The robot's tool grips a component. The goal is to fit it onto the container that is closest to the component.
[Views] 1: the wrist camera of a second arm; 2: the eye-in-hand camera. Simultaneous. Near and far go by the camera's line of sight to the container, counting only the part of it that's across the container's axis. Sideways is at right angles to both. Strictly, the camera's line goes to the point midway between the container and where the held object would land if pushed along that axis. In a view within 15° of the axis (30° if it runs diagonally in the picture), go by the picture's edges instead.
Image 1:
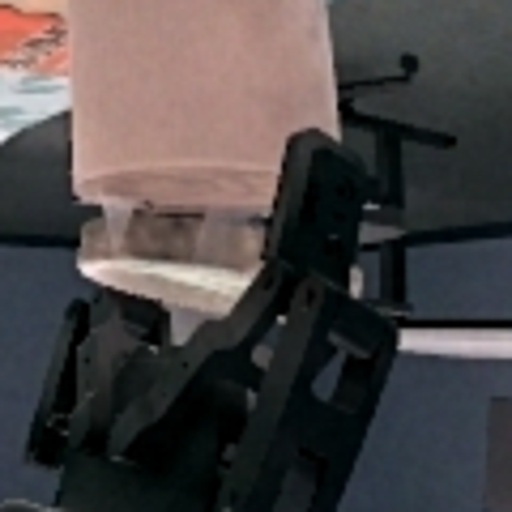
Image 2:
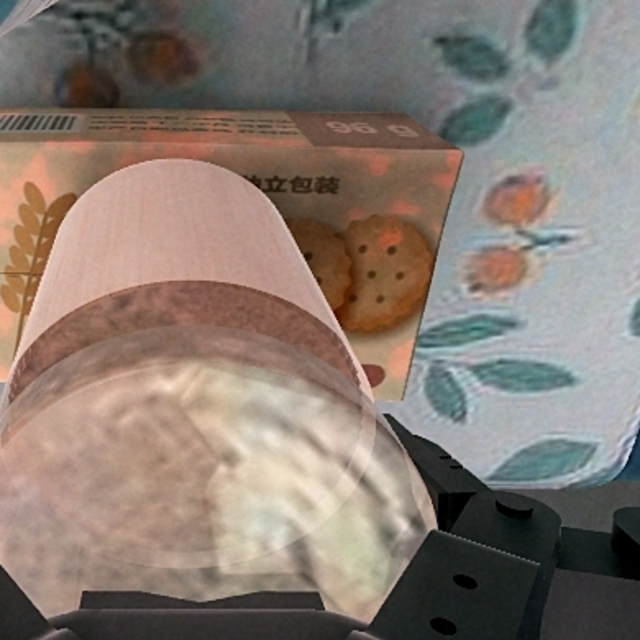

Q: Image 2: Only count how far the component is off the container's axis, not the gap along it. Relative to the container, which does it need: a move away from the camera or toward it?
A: toward
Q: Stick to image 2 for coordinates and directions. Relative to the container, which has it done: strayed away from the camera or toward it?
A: away
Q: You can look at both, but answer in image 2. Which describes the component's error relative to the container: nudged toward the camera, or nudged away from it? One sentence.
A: It's nudged away from the camera.
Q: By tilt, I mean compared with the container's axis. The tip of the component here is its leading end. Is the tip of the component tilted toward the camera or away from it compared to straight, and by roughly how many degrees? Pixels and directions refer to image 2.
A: Away from the camera, 8.6°
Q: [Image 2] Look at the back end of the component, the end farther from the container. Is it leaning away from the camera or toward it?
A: Toward it
